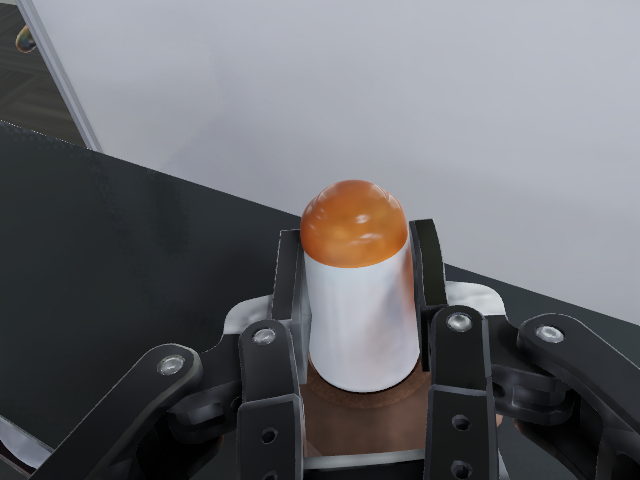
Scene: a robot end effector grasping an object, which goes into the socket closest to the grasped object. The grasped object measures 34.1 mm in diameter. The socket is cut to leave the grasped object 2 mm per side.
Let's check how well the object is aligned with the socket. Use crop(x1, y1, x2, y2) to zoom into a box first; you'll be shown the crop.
crop(210, 100, 580, 470)
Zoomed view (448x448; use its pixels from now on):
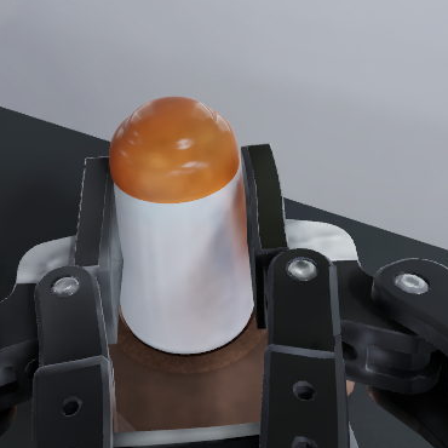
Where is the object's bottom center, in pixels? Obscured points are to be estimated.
[188, 308]
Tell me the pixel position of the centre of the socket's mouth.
[186, 293]
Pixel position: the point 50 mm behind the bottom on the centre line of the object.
[173, 150]
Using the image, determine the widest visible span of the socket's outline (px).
141 px
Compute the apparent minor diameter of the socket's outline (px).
118 px
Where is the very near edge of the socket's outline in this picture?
[192, 356]
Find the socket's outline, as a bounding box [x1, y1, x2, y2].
[117, 238, 257, 356]
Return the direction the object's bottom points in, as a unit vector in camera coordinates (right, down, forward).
[0.11, 0.80, 0.58]
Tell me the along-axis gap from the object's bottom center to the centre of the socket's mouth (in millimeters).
4.1 mm
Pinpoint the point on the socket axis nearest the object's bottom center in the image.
[186, 284]
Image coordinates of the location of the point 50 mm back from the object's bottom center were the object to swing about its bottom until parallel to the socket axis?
[176, 175]
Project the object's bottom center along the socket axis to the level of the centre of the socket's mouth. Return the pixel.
[188, 317]
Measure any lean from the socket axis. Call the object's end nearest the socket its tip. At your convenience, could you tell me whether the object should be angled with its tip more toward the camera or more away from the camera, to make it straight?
Away
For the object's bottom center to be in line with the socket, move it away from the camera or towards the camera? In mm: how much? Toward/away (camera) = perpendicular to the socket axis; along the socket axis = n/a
away, 7.4 mm
